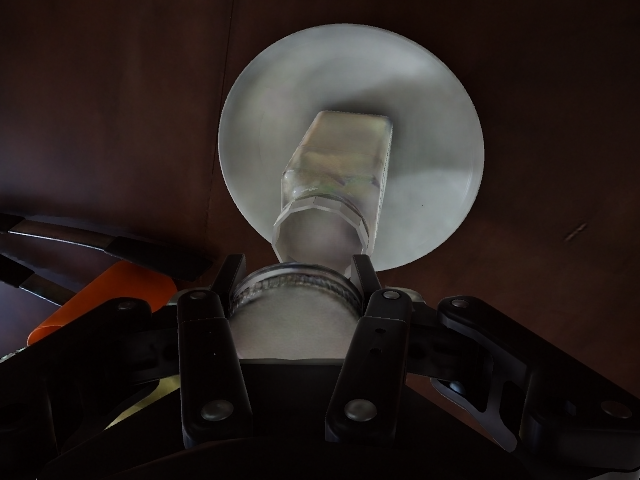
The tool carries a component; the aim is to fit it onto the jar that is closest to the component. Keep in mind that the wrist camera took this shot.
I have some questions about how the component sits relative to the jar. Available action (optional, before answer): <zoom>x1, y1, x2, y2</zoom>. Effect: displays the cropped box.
<zoom>210, 180, 450, 420</zoom>
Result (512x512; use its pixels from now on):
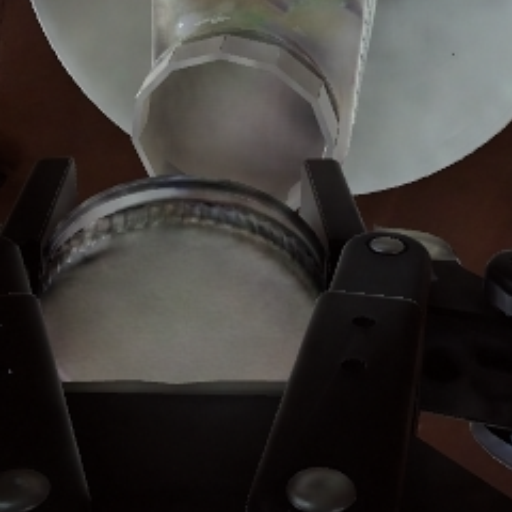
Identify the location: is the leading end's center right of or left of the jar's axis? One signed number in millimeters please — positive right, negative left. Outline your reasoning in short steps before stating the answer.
Leading end at [185, 287], jar at [230, 142]
Gap along the axis ≈ 40.4 mm
Pushed straight on, it lands at [235, 136]
Its miss has a component of 3.2 px right
Scale that way ≈ 5.4 px/mm
Offset = 3.2 / 5.4 = 0.6 mm
Final answer: 0.6
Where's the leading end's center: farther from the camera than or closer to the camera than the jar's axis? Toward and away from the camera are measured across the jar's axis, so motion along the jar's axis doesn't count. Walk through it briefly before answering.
Leading end at [185, 287], jar at [230, 142]
Gap along the axis ≈ 40.4 mm
Pushed straight on, it lands at [235, 136]
Its miss has a component of 7.4 px closer to the camera
Scale that way ≈ 4.32 px/mm
Offset = 7.4 / 4.32 = 1.7 mm
Final answer: Closer
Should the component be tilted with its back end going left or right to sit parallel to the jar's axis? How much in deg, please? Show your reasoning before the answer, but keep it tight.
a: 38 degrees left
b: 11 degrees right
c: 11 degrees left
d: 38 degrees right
Leading end at [185, 287]
10 mm back along its center line: [182, 336]
If it were straight, that would be at [169, 335]
The difference has a component of 13.0 px right
At about 6.97 px/mm, that's 13.0 / 6.97 = 1.9 mm
Its back end leans asin(1.9 / 10) = 11° that way, so its leading end points left
Final answer: c
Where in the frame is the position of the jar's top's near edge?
[258, 59]
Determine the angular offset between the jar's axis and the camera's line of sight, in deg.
37
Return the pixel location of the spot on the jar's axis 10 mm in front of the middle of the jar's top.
[219, 174]
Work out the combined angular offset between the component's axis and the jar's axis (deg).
11
